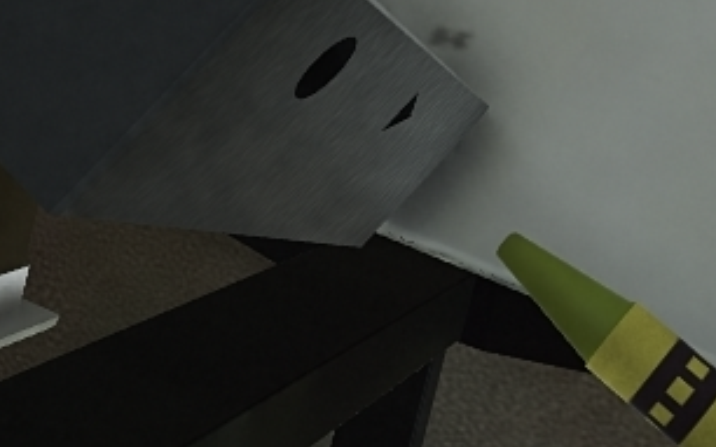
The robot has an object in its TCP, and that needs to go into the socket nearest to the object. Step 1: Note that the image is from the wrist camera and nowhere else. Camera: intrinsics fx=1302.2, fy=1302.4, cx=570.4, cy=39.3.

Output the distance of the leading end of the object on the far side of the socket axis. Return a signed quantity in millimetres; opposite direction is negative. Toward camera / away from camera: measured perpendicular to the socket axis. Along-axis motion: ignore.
9.3
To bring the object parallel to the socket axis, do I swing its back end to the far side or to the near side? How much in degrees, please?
1° to the far side
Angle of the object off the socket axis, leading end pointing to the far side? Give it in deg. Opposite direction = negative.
1
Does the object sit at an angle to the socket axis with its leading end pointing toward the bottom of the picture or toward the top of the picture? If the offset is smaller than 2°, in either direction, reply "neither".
down
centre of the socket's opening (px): [326, 68]
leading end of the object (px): [504, 241]
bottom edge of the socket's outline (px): [296, 98]
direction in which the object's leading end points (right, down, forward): [-0.76, -0.61, 0.20]
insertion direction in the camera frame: [-0.73, -0.66, 0.19]
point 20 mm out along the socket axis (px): [478, 213]
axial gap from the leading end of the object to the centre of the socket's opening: 22.4 mm
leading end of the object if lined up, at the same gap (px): [497, 231]
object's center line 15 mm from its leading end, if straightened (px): [617, 350]
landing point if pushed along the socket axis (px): [345, 89]
